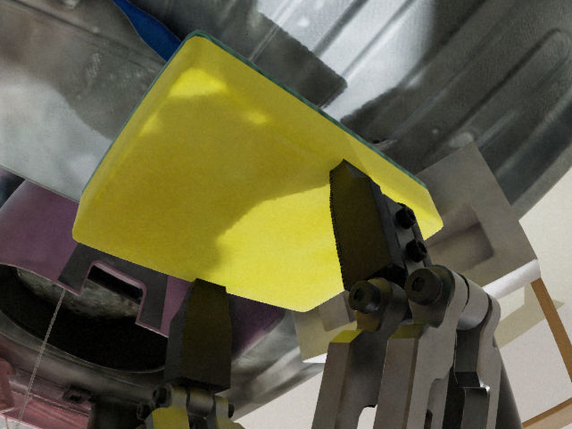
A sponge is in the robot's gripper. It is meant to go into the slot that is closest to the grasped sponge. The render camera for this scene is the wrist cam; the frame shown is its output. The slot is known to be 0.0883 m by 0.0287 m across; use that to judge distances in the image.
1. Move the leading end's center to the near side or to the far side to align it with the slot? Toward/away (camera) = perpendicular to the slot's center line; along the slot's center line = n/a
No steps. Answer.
near side

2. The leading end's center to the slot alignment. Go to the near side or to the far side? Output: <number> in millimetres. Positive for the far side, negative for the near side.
-14

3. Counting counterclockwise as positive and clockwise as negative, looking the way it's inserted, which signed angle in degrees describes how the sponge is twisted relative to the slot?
1.8°

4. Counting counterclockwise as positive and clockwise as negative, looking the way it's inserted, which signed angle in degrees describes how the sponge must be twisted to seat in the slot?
-1.8°

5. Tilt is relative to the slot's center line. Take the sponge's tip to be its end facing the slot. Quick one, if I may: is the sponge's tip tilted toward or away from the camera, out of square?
Toward

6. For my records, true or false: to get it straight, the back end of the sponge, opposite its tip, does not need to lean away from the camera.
True
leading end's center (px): (363, 254)
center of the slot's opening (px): (396, 271)
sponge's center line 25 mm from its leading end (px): (326, 239)
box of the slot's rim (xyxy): [312, 200, 495, 332]
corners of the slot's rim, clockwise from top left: (312, 280), (469, 200), (495, 254), (324, 332)
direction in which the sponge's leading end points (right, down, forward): [0.73, 0.42, 0.54]
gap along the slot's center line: 11 mm
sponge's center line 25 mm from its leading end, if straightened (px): (336, 240)
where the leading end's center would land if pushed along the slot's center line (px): (373, 259)
